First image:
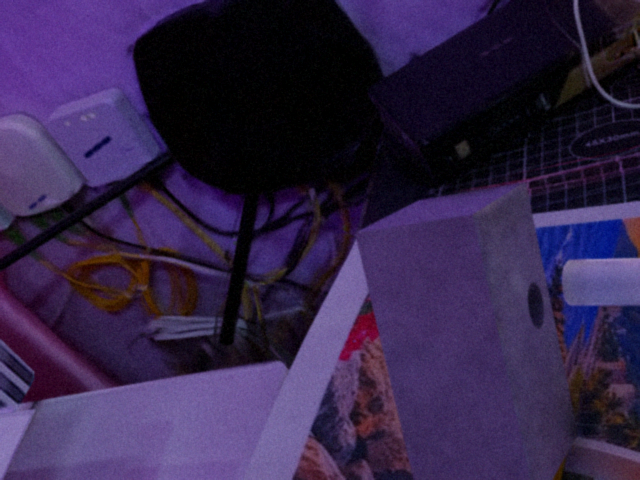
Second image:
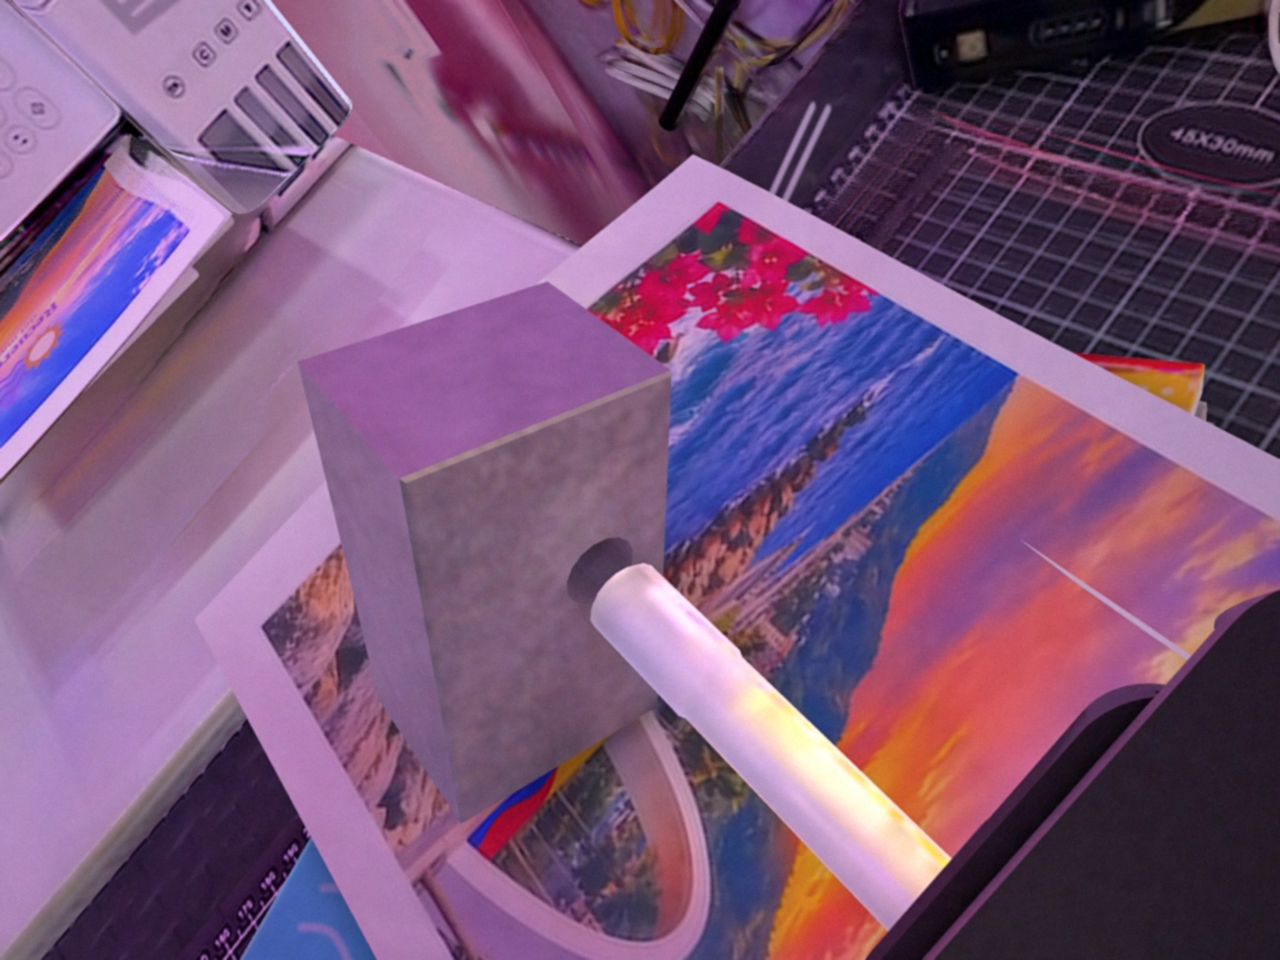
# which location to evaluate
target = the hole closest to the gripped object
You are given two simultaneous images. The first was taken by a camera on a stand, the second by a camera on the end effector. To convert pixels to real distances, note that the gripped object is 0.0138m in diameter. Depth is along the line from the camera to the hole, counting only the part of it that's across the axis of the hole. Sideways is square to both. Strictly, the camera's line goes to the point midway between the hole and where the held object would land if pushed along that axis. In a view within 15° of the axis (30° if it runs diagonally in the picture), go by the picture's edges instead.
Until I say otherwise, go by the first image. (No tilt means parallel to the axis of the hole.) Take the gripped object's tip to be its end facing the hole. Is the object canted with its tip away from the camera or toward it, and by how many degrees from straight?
Tip toward the camera, 5.0°
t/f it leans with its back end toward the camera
false
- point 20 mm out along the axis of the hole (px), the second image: (667, 638)
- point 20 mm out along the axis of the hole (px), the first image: (599, 299)
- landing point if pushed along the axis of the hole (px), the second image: (578, 551)
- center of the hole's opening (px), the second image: (600, 571)
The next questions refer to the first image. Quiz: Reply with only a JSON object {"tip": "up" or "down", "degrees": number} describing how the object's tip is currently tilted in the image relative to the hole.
{"tip": "up", "degrees": 4.9}
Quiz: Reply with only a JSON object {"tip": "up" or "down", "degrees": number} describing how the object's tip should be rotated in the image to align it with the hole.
{"tip": "down", "degrees": 4.9}
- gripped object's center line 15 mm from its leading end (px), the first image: (617, 281)
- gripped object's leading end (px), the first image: (565, 282)
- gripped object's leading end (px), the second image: (618, 591)
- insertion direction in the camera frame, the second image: [-0.60, -0.51, 0.62]
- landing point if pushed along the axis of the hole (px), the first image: (526, 286)
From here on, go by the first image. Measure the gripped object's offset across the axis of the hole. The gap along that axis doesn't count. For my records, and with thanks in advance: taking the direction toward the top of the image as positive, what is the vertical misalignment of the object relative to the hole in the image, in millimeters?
+6 mm
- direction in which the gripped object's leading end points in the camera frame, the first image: [-0.89, 0.04, 0.46]
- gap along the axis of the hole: 12 mm
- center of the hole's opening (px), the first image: (536, 305)
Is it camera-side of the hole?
Yes.
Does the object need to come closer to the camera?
No.
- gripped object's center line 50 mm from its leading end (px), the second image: (840, 813)
